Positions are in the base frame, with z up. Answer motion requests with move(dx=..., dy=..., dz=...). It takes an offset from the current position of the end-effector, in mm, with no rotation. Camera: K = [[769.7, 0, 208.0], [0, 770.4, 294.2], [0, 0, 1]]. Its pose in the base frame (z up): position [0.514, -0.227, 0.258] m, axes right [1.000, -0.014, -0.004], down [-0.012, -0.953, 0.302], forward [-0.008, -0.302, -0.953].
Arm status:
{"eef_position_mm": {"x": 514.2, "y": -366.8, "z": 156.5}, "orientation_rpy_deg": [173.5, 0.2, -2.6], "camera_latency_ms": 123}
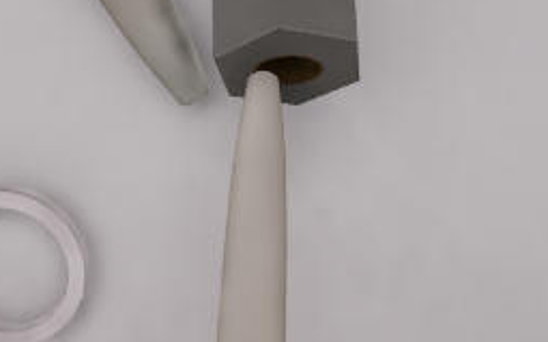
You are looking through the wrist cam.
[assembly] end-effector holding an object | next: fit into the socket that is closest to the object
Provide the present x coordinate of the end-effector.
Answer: 514.2
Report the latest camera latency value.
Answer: 123 ms
